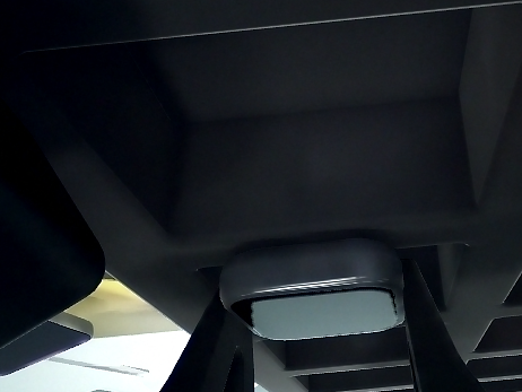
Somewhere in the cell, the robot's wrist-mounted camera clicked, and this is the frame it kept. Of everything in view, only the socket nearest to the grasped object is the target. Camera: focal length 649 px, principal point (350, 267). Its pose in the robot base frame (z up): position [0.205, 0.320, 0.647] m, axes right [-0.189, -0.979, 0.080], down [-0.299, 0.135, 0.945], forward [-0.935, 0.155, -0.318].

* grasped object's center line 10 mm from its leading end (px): (321, 312)
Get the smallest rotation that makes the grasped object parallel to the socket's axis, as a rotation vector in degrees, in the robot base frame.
[0, 0, 0]
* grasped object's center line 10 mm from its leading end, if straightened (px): (321, 312)
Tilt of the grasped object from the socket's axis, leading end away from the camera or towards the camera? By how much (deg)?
towards, 1 degree
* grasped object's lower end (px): (318, 268)
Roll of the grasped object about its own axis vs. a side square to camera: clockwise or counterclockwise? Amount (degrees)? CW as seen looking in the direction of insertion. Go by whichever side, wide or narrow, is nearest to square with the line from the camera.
counterclockwise, 7 degrees
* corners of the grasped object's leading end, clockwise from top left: (220, 246), (387, 228), (395, 286), (266, 298)
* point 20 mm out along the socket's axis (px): (345, 370)
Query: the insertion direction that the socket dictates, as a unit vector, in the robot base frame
[0.00, 0.00, -1.00]
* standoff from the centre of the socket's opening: 0.9 mm
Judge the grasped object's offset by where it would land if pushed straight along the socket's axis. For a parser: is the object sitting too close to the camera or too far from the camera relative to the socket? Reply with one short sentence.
It is too close to the camera.
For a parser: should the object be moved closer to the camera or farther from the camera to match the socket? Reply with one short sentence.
It should be moved farther from the camera.
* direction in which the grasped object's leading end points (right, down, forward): [-0.07, -0.95, 0.31]
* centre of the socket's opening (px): (339, 294)
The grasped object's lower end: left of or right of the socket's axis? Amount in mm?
left, 4.6 mm
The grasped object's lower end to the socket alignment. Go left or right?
right
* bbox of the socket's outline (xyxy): [191, 243, 469, 330]
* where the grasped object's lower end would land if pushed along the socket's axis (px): (318, 264)
